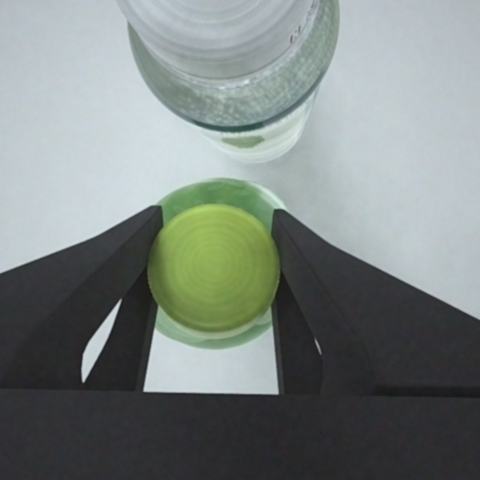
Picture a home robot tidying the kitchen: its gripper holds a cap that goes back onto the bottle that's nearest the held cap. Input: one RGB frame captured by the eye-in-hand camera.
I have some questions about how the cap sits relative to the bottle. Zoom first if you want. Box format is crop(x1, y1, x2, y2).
crop(90, 120, 350, 380)
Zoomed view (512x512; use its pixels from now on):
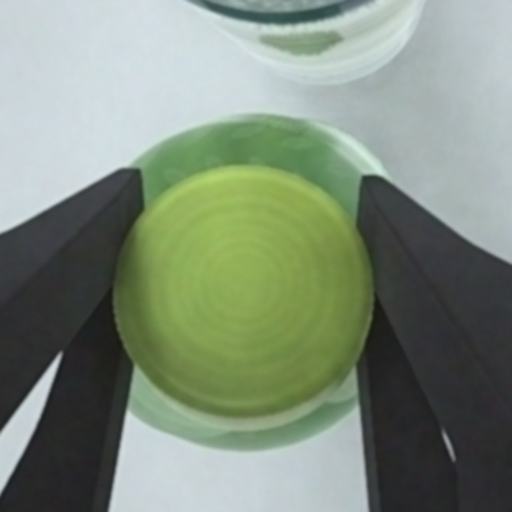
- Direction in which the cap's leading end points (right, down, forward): [-0.02, 0.30, 0.95]
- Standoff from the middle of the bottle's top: 7.7 mm
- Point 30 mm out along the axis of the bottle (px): [133, 416]

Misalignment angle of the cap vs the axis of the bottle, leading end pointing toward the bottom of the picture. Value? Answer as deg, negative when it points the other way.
24.3

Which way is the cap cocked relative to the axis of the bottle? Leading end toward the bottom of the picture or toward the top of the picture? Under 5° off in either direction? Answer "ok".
Down

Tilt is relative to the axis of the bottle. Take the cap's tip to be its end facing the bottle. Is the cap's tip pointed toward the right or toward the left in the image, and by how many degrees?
Toward the left, 5.1°

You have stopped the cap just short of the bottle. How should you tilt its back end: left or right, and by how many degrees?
Left, 5.1°
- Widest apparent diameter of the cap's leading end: 244 px
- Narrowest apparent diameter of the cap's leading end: 237 px

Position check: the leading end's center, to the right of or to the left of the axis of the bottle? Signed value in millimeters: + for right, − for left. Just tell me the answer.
8.6

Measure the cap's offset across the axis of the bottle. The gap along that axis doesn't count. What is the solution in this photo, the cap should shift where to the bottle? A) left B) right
A
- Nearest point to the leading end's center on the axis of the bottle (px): [178, 360]
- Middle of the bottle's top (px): [190, 346]
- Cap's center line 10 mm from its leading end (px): [243, 286]
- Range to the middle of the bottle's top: 12.2 cm

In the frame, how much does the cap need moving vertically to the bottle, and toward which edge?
7.0 mm, toward the bottom edge
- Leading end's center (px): [246, 307]
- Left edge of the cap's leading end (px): [124, 302]
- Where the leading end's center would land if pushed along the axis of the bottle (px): [254, 295]
